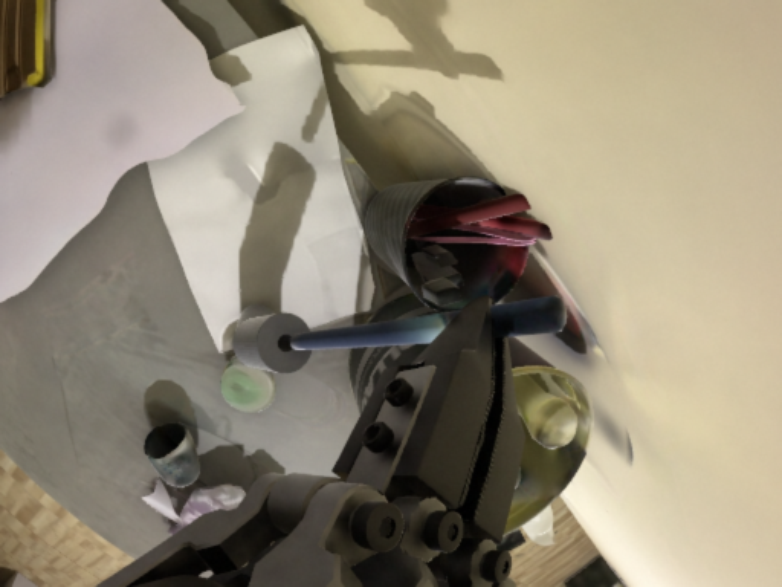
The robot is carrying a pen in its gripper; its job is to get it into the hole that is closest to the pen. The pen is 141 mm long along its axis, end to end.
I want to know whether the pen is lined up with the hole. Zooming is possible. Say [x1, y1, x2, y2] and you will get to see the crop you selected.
[230, 250, 390, 410]
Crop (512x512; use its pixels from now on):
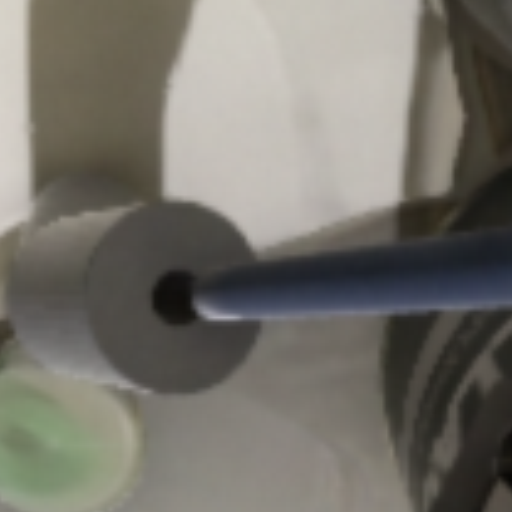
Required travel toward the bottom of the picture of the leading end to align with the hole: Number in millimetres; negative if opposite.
0.8
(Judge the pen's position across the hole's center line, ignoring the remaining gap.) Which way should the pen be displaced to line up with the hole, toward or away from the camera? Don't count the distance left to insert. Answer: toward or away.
toward
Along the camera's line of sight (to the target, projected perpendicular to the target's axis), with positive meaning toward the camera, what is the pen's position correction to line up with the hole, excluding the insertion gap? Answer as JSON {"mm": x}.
{"mm": 2.0}
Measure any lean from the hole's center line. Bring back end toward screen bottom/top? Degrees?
Toward screen bottom, 2°
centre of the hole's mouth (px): (178, 298)
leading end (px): (213, 293)
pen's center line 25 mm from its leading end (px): (285, 287)
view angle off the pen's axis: 24 degrees
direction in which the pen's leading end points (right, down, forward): [-0.62, 0.14, 0.77]
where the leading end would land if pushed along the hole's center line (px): (189, 293)
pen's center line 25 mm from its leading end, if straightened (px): (282, 293)
